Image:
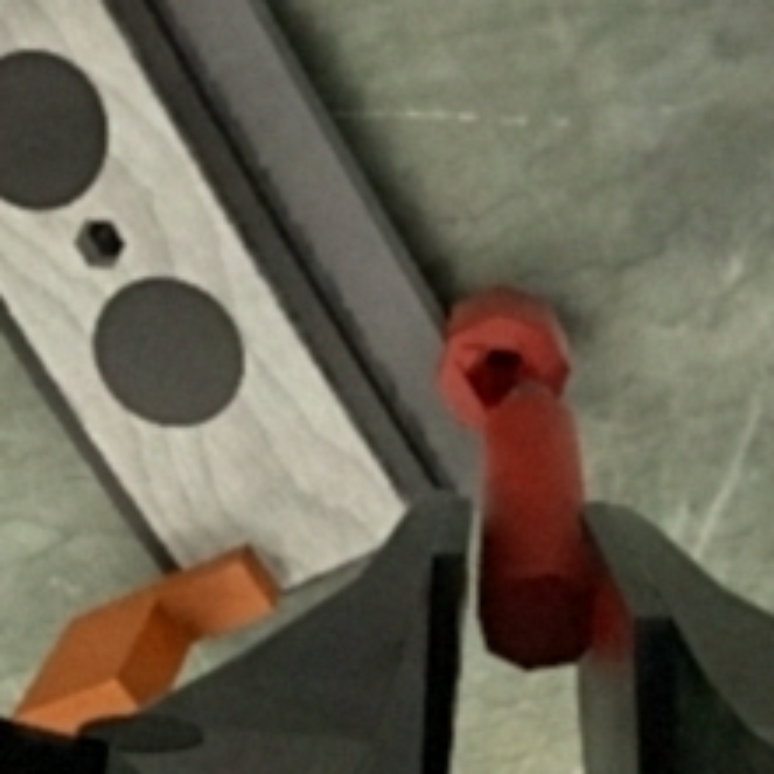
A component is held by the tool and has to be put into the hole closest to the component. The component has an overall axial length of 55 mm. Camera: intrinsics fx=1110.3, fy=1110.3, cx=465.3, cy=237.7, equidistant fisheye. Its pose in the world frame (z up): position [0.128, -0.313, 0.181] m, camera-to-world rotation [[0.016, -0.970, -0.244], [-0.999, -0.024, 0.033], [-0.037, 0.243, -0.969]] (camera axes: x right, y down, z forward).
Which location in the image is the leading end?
[530, 391]

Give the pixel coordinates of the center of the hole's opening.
[503, 377]

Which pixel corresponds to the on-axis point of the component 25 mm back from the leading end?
[534, 477]

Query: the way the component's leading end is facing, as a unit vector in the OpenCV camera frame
[0.03, -0.29, 0.96]

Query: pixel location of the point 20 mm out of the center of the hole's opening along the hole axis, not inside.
[502, 435]

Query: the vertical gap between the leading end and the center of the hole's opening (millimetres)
1.2

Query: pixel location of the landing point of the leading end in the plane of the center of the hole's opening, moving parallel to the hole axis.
[530, 388]

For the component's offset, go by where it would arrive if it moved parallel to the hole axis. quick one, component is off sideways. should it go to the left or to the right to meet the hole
to the left

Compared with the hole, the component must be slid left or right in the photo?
Left

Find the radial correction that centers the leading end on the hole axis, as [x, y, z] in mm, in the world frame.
[1.6, 3.9, 0.0]

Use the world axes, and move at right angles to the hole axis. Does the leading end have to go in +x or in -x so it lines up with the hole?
+x

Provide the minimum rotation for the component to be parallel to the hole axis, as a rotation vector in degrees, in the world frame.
[0, 3, 0]

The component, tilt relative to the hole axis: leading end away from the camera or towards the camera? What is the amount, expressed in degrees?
3° towards

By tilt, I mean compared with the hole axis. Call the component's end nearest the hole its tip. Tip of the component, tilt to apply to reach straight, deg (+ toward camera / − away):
-3°

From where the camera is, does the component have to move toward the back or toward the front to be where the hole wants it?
front

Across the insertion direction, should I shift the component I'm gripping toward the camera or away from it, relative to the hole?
I should shift it toward the camera.

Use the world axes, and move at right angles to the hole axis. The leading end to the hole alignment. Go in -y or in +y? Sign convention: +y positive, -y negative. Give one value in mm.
3.9

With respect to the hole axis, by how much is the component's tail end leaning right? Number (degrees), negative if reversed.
0

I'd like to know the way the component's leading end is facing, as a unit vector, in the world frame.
[0.05, 0.00, -1.00]
